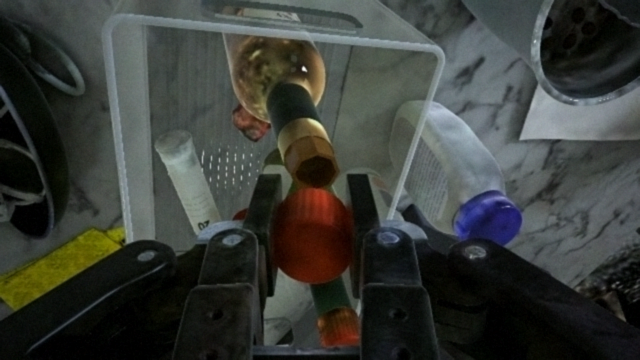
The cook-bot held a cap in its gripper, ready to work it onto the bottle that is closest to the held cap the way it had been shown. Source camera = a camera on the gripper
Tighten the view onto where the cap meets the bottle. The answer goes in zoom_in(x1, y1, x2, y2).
zoom_in(230, 110, 420, 300)
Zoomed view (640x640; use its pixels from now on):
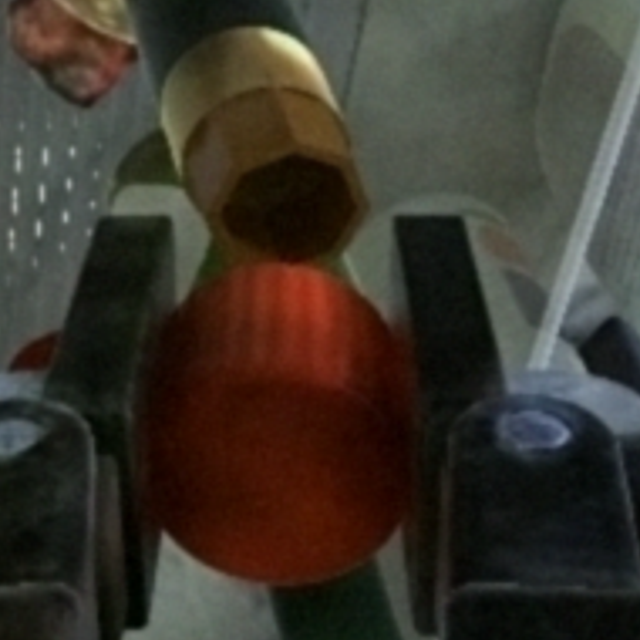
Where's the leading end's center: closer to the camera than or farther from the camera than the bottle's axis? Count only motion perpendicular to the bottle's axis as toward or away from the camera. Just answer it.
closer
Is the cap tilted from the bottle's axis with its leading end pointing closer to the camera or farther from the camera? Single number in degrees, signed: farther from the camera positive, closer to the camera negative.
13
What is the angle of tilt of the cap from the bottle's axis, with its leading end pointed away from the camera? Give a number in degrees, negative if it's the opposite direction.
13
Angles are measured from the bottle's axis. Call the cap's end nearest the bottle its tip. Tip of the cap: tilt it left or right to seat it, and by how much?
Left by 9°
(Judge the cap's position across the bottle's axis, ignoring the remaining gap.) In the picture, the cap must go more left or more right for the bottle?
More right
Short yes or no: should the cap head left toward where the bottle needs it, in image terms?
No
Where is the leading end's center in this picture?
[278, 367]
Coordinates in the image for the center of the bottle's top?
[287, 213]
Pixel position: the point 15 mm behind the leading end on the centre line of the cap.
[279, 458]
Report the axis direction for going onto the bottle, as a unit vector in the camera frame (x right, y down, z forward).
[-0.22, -0.59, 0.78]
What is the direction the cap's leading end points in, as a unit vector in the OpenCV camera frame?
[-0.02, -0.45, 0.89]
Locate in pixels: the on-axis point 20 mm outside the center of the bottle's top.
[330, 327]
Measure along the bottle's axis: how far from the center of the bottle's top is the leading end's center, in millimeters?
28 mm
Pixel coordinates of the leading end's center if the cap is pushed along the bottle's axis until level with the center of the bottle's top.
[225, 202]
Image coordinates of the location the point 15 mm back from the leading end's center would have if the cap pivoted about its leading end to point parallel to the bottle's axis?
[314, 479]
